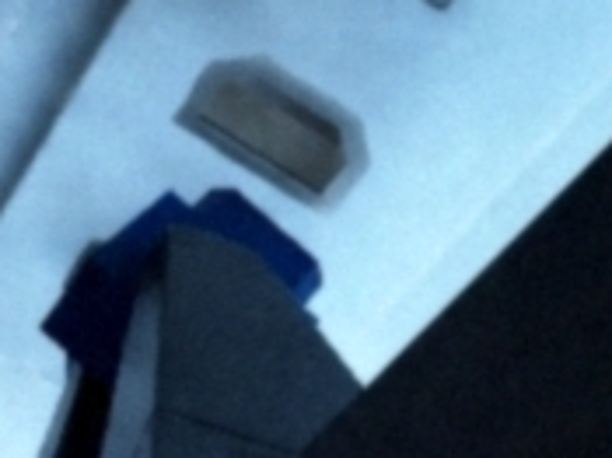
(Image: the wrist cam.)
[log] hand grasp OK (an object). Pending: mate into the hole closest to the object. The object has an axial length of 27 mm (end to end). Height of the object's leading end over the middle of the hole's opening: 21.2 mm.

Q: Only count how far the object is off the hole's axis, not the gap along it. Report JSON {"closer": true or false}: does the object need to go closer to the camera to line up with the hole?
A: {"closer": true}
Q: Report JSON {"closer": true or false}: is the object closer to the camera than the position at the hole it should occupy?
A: {"closer": false}
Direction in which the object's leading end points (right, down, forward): [0.50, -0.42, 0.76]
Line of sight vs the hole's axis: 34°
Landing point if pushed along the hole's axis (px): (298, 146)
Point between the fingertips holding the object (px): (173, 301)
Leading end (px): (258, 246)
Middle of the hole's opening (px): (279, 130)
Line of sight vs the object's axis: 37°
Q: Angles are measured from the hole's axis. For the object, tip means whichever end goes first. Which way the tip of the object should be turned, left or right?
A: It should be turned to the left.
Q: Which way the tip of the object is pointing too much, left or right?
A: It points too much to the right.
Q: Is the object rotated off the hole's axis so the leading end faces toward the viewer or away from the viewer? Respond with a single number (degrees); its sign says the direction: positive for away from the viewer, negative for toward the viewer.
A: +4
